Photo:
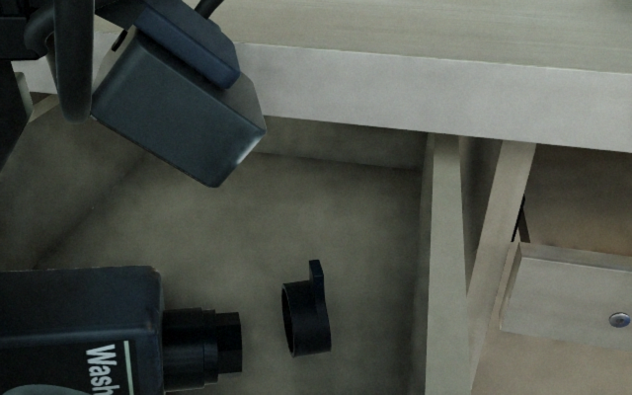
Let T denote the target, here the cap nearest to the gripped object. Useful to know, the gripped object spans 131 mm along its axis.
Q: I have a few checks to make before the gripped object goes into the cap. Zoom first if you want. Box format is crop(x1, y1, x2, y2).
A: crop(20, 25, 390, 395)
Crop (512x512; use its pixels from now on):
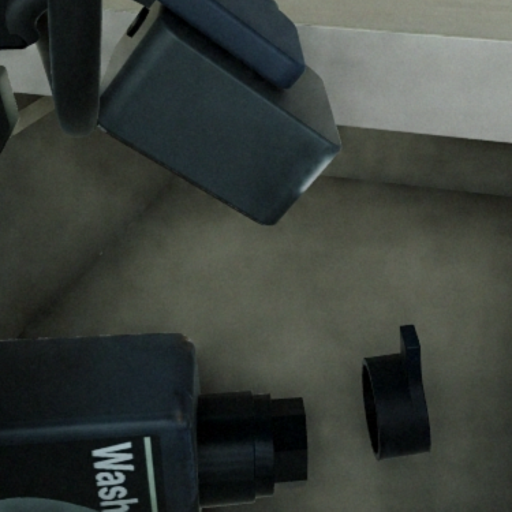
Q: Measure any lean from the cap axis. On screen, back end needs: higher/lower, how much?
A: Lower, 4°
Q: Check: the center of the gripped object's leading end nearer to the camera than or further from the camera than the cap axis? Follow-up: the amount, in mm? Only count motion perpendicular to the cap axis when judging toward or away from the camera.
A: Hard to tell from this view: somewhere between 7.0 mm nearer and 8.0 mm further. A closer look or another angle would help.
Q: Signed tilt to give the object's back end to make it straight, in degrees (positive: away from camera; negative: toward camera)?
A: +3°
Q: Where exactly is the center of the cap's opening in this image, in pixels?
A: (370, 408)
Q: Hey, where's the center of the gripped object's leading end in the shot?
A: (303, 441)
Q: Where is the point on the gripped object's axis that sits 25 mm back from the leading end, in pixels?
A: (214, 449)
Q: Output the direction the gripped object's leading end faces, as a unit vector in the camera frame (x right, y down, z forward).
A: [0.97, -0.02, 0.23]
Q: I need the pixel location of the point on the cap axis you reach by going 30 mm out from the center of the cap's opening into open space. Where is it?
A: (268, 424)
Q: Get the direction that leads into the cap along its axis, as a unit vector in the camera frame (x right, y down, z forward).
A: [0.97, -0.11, 0.20]
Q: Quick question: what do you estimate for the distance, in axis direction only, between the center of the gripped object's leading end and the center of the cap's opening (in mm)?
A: 20.7
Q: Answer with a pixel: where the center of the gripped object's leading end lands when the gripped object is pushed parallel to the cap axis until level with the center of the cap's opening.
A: (374, 430)
